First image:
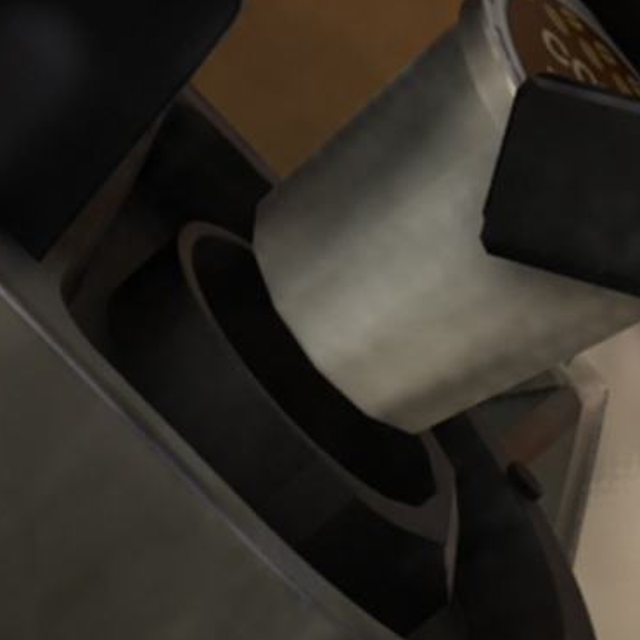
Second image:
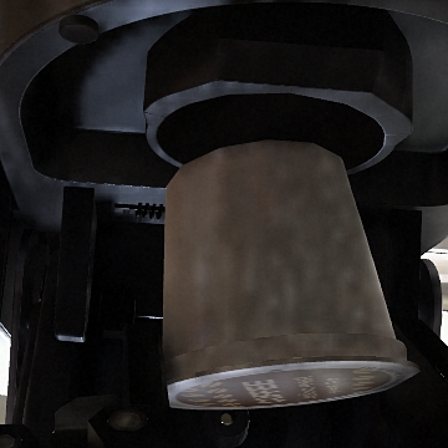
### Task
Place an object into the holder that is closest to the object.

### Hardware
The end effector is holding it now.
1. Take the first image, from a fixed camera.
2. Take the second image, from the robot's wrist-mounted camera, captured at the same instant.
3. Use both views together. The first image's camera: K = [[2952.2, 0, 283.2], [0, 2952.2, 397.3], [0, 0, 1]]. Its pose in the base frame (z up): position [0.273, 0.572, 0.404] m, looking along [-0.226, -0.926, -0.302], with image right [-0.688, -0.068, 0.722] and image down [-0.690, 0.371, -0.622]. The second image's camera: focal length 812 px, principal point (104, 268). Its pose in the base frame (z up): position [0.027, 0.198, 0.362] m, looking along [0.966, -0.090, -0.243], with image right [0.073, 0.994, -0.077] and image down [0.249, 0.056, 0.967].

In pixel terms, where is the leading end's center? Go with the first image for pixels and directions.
(344, 316)
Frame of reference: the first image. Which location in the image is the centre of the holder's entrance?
(313, 371)
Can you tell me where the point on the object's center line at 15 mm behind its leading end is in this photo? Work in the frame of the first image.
(433, 253)
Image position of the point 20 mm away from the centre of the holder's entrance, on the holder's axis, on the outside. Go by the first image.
(427, 273)
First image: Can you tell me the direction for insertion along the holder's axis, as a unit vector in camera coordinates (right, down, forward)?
[-0.72, 0.62, 0.30]
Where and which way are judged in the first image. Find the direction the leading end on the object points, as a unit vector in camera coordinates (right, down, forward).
[-0.74, 0.52, 0.42]
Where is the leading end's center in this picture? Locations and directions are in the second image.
(253, 178)
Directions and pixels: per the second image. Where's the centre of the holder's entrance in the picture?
(267, 140)
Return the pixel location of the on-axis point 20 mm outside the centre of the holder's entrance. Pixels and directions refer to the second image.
(264, 232)
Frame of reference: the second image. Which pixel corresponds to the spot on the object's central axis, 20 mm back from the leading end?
(265, 269)
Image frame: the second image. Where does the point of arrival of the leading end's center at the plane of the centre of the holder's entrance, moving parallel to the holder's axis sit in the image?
(255, 144)
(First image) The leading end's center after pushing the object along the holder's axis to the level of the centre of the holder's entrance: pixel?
(302, 352)
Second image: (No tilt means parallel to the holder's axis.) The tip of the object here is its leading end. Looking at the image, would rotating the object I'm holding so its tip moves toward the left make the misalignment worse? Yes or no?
Yes
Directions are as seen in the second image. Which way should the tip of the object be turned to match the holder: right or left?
Right
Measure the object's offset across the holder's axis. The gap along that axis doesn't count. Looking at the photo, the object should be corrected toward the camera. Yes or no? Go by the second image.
Yes
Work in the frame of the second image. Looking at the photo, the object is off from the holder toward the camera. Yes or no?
No
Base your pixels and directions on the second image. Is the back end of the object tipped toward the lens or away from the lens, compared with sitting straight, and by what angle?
Toward the lens, 2°
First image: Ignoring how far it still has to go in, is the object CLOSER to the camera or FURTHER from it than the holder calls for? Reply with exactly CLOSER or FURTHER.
FURTHER
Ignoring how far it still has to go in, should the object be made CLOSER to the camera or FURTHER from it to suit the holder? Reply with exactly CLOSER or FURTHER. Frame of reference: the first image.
CLOSER
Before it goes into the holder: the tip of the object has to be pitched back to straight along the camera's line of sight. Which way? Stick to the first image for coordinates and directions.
Toward the lens
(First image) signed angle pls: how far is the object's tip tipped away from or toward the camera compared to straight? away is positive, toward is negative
+7°
